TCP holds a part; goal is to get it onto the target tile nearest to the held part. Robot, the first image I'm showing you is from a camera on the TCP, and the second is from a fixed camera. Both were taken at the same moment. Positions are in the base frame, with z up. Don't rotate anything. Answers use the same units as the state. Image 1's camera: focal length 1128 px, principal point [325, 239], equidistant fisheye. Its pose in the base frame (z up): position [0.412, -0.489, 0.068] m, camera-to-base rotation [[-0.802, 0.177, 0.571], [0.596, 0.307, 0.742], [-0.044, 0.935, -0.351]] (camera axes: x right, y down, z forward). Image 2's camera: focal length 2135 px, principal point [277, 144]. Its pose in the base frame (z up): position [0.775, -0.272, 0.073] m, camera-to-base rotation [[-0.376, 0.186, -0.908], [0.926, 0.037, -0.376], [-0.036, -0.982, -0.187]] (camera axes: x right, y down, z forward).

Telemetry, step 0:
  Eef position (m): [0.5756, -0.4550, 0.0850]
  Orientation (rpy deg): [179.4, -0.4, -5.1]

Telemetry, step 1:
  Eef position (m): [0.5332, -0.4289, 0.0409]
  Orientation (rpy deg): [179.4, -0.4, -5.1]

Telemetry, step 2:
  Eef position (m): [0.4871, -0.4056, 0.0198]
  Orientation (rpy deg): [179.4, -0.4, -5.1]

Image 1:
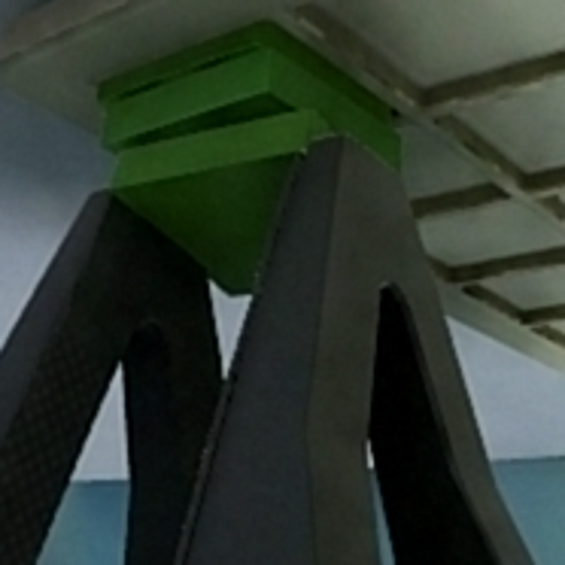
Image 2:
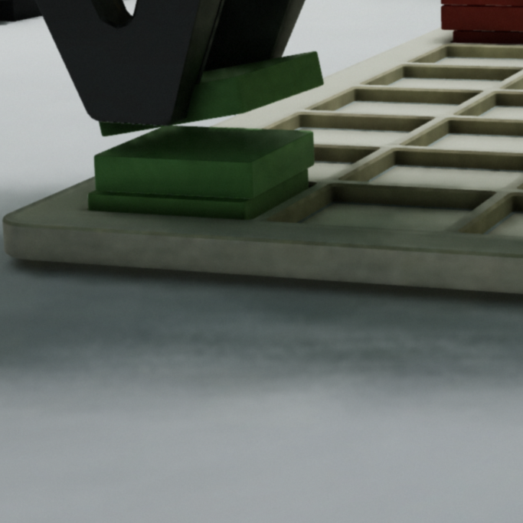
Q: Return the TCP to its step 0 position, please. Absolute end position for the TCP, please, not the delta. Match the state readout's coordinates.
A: [0.5756, -0.4550, 0.0850]
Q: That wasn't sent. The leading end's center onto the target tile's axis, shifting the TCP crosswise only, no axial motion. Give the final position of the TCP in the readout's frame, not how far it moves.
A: [0.4900, -0.4060, 0.0198]
